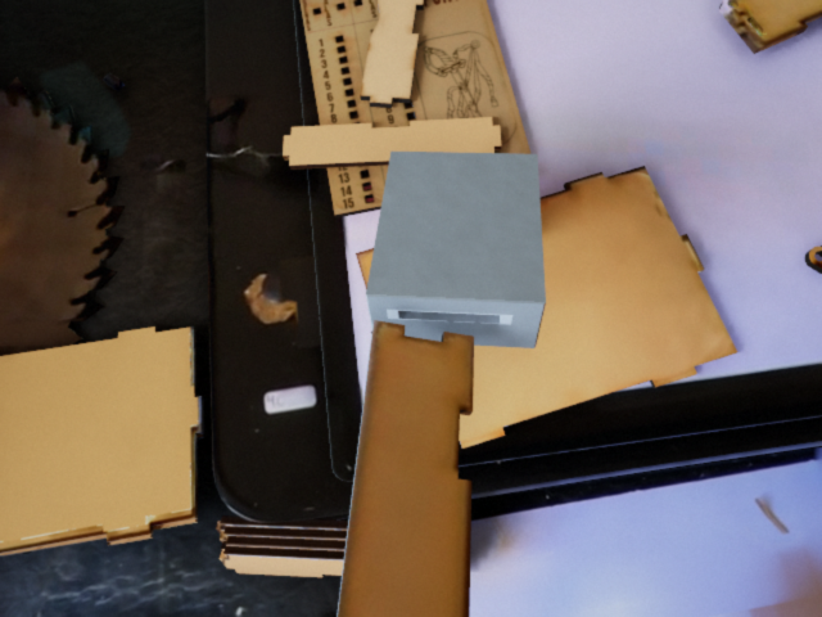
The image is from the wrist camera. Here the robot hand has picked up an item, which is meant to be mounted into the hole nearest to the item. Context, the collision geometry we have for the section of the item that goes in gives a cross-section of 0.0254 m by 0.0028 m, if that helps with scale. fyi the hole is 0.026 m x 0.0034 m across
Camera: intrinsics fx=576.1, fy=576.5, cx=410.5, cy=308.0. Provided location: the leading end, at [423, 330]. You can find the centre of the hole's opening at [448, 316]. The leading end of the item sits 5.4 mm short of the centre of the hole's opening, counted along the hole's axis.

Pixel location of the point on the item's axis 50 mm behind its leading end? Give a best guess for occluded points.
[408, 542]
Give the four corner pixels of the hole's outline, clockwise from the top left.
[398, 310], [500, 315], [499, 323], [398, 318]
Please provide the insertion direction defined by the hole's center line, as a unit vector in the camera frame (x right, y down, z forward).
[0.09, -0.80, 0.59]
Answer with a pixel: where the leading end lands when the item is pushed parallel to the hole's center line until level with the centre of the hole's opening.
[425, 313]
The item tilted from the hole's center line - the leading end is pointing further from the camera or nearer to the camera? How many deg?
Nearer, 4.5°
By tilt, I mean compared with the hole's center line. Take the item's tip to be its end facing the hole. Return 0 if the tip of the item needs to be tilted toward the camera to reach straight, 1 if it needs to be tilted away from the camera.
1
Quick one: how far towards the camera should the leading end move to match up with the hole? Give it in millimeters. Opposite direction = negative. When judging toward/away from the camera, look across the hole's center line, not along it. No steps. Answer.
-0.7
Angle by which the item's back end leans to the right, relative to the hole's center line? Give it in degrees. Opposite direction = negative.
1.1
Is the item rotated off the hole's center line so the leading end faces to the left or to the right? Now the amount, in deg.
Left, 1.1°
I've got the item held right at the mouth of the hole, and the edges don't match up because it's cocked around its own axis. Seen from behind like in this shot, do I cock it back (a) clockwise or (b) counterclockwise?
b
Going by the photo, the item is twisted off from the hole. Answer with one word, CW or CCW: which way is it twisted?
CW
